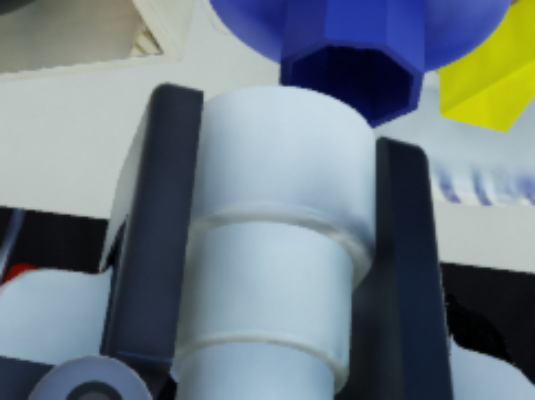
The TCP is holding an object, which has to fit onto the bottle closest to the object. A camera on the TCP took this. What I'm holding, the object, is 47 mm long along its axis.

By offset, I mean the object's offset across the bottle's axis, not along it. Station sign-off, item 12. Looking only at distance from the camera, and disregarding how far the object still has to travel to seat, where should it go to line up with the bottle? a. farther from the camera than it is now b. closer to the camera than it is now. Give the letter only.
b
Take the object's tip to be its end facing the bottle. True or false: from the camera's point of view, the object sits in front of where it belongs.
False
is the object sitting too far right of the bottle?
no
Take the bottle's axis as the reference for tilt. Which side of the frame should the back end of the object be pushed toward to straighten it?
Left
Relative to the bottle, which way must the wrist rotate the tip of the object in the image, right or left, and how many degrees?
Right, 2 degrees
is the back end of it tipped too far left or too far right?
right
